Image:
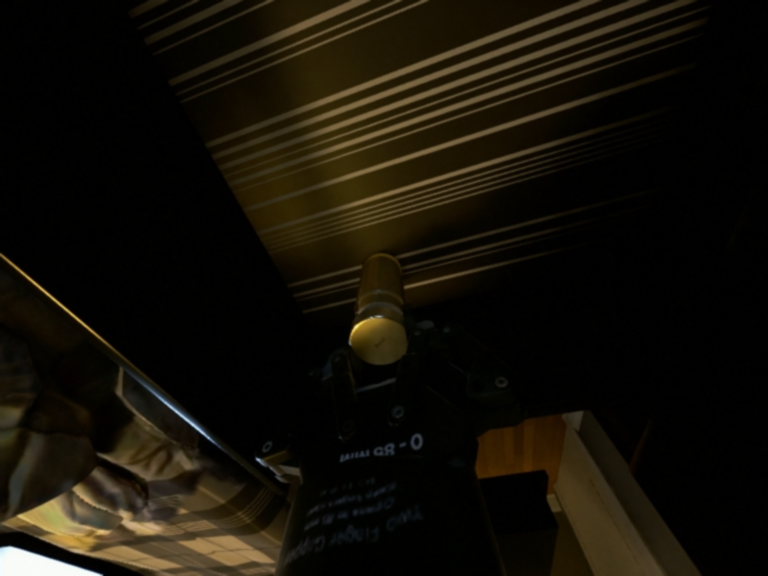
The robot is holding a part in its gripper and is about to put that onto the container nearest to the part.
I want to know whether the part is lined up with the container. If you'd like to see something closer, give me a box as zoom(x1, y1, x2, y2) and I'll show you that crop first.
zoom(320, 280, 420, 380)
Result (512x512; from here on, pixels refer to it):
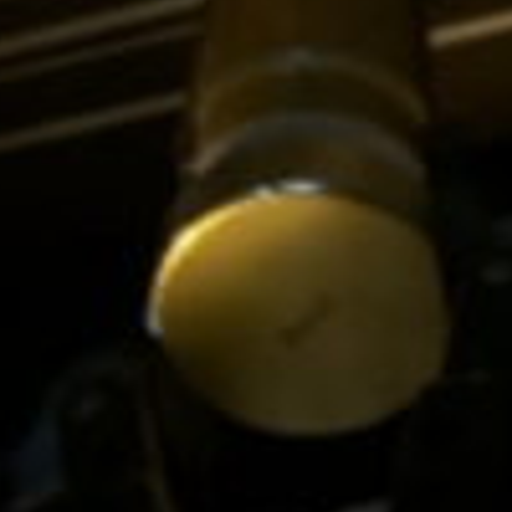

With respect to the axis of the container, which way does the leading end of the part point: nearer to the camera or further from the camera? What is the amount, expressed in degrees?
5° further

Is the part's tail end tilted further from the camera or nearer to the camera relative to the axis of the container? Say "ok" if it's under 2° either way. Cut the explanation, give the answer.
nearer
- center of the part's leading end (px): [308, 262]
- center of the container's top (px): [310, 167]
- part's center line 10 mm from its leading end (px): [307, 305]
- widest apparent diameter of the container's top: 258 px
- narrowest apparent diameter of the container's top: 201 px
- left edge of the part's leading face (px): [158, 258]
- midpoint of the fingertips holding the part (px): [320, 208]
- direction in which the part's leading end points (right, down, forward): [0.00, -0.47, 0.88]
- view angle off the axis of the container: 38°
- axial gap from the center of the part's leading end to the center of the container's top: 23 mm
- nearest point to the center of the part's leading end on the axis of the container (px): [307, 264]
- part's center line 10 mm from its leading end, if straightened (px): [306, 310]
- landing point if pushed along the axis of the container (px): [311, 164]
